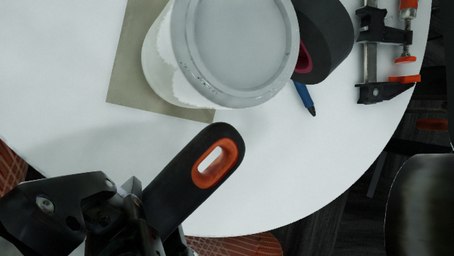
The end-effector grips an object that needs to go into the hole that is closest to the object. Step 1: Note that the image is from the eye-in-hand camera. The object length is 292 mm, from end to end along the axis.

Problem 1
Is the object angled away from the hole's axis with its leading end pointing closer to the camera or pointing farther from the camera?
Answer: Closer

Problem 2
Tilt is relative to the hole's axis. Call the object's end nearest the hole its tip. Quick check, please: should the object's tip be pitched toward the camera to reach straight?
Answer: No

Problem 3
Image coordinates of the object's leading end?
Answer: (237, 131)

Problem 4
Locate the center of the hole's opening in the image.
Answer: (290, 48)

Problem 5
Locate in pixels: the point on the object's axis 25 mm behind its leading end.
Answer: (211, 155)

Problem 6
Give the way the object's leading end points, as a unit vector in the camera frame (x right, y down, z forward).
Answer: [0.73, -0.66, 0.17]

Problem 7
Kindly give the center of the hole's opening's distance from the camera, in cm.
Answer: 22.1 cm

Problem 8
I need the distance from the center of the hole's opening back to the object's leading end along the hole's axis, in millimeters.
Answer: 79

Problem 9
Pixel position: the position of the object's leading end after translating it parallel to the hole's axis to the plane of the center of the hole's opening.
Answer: (306, 65)

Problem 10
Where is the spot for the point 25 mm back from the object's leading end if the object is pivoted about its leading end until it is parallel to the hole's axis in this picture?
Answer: (212, 155)
